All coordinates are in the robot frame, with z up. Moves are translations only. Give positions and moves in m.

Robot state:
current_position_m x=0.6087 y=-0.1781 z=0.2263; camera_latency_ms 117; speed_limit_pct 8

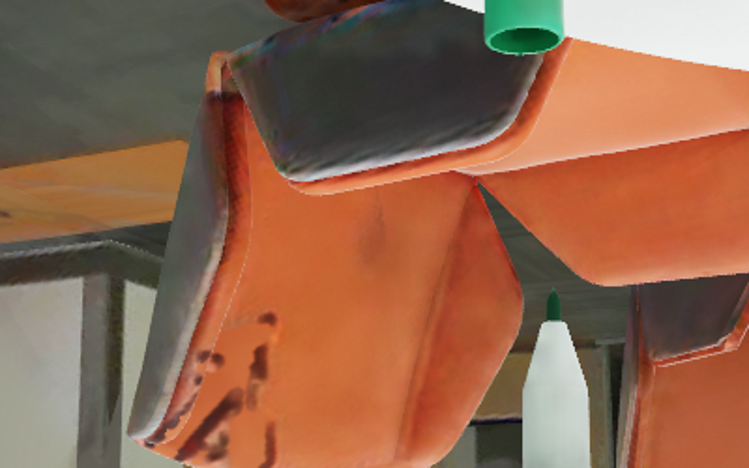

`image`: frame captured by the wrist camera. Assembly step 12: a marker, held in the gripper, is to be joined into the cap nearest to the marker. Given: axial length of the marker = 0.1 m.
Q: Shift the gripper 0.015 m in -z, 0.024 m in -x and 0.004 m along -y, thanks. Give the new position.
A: x=0.5847 y=-0.1821 z=0.2113

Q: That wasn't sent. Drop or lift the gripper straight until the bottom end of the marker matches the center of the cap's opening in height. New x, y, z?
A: x=0.6087 y=-0.1781 z=0.1924
